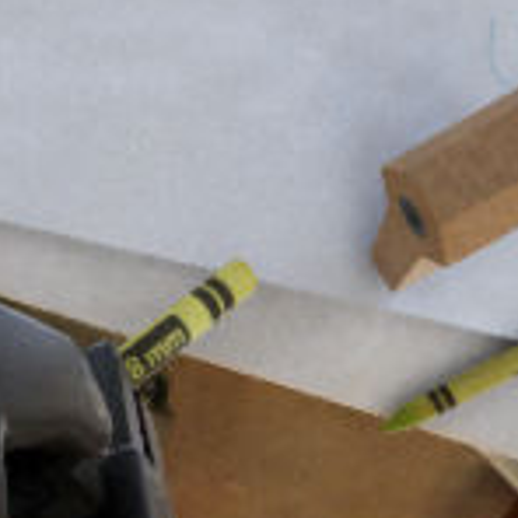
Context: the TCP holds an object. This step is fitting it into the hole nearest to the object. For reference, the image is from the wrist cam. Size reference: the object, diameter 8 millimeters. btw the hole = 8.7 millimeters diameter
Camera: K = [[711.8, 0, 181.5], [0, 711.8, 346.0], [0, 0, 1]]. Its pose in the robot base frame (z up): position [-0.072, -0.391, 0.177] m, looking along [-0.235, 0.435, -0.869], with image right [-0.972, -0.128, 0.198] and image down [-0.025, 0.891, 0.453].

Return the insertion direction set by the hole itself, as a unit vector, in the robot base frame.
[-0.82, -0.58, 0.00]
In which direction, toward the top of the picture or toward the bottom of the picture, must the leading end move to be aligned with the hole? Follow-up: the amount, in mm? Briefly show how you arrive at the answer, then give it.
Leading end at (244, 274), hole at (412, 217)
Gap along the axis ≈ 36.2 mm
Pushed straight in, it lands at (395, 187)
Its miss has a component of 34.1 px toward the top of the picture
Scale that way ≈ 4.79 px/mm
Offset = 34.1 / 4.79 = 7.1 mm
Answer: 7.1 mm down
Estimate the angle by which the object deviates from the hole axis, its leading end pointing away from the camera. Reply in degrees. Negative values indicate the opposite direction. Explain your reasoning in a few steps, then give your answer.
If it were straight, the object would be seen about 86° from end-on
It's seen about 60° from end-on
Its back end leans 86 - 60 = 26° nearer to the camera, so its leading end points further from the camera
Answer: 26
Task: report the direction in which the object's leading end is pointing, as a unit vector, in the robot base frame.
[-0.77, -0.44, -0.46]
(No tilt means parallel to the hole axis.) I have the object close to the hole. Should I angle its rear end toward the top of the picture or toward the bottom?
Top
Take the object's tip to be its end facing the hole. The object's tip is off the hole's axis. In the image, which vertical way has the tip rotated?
Up
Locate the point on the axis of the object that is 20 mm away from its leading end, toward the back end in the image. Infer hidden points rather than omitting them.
(176, 328)
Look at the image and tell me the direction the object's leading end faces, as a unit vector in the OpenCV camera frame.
[0.71, -0.58, 0.39]
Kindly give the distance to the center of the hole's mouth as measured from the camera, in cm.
15.8 cm
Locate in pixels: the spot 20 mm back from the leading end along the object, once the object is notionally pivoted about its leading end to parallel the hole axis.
(162, 321)
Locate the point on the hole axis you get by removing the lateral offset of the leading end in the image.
(260, 303)
